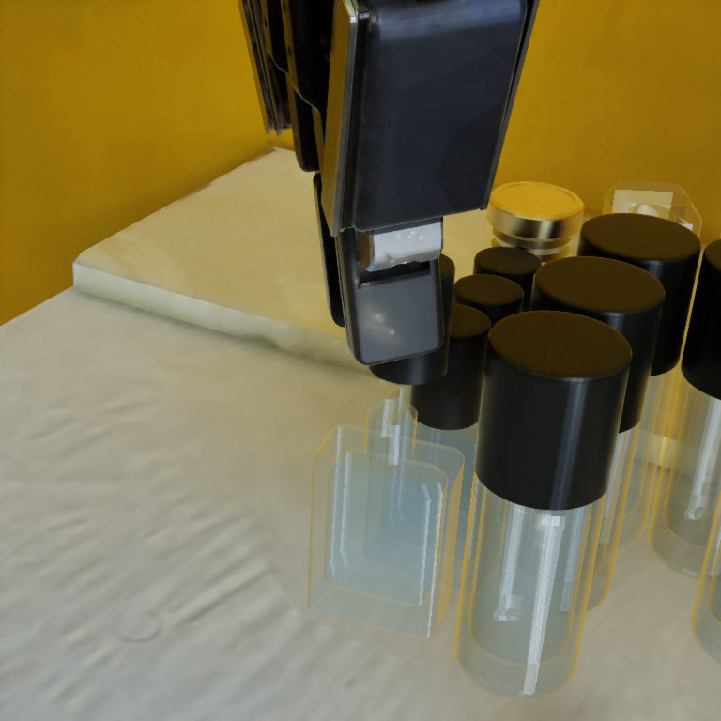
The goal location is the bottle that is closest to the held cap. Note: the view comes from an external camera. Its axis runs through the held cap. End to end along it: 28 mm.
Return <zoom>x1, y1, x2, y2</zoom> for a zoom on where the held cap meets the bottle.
<zoom>350, 340, 480, 470</zoom>
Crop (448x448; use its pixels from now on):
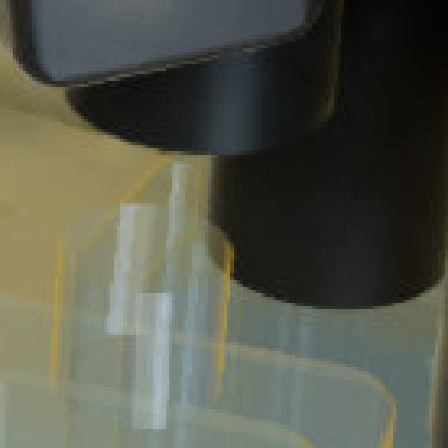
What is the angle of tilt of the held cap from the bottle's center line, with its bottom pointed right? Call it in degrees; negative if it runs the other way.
0
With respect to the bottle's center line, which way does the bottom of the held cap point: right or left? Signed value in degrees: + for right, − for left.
0
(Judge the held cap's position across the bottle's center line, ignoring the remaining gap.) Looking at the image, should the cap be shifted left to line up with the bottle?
Yes
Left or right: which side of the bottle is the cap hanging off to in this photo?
right
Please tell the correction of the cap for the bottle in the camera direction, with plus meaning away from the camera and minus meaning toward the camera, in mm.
-1.9 mm
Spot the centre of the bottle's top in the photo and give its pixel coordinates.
(145, 247)
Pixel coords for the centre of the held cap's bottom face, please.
(198, 91)
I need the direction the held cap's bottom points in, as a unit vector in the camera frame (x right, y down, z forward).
[-0.05, 0.89, 0.45]
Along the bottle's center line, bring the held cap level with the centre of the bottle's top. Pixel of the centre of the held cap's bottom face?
(186, 237)
